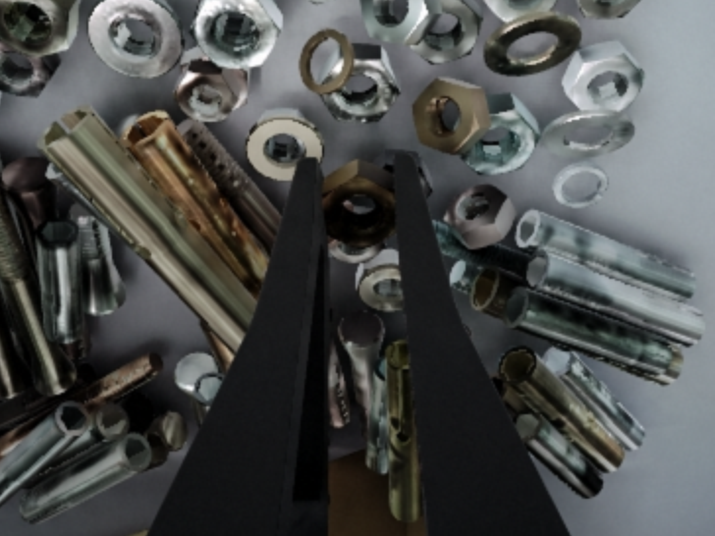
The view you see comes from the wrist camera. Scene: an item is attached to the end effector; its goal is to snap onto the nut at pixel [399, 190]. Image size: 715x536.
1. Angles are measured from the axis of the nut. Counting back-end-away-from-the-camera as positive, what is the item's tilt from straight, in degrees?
-9 degrees
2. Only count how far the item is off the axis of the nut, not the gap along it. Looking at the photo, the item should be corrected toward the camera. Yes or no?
No
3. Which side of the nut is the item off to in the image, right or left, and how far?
Left, 8 mm
